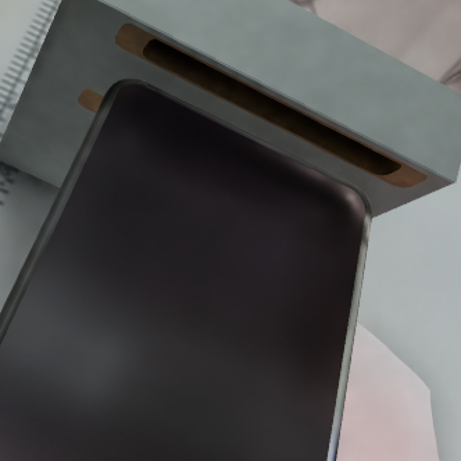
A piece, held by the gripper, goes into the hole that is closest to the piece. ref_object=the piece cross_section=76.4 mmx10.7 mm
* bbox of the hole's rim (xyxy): [139, 36, 404, 177]
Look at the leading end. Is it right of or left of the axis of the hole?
left
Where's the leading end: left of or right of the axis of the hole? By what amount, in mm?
5 mm left
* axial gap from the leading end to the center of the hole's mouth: 11 mm
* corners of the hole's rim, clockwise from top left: x=152, y=36, x=404, y=166, x=382, y=177, x=139, y=55
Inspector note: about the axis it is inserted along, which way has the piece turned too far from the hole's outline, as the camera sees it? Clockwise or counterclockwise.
counterclockwise
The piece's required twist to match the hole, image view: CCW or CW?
CW
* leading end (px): x=244, y=141
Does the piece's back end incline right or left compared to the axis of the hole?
right
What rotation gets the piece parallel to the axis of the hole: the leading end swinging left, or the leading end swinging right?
right
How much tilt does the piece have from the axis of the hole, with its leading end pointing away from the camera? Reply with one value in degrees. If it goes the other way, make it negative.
16.4
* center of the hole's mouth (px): x=273, y=111
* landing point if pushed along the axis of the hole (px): x=256, y=107
